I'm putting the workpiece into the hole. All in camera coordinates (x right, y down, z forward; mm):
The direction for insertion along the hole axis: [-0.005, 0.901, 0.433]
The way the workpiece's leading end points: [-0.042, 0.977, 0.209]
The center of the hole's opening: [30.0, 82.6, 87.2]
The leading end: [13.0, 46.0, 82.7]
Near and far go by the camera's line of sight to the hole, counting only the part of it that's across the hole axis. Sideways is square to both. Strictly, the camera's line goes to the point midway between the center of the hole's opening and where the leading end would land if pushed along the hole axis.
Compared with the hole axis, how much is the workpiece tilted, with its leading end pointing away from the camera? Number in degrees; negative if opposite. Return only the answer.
-13
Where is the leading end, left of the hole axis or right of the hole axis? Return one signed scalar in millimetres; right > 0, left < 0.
-20
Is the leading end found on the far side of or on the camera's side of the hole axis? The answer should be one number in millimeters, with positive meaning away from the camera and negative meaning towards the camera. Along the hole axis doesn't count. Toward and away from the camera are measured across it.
4
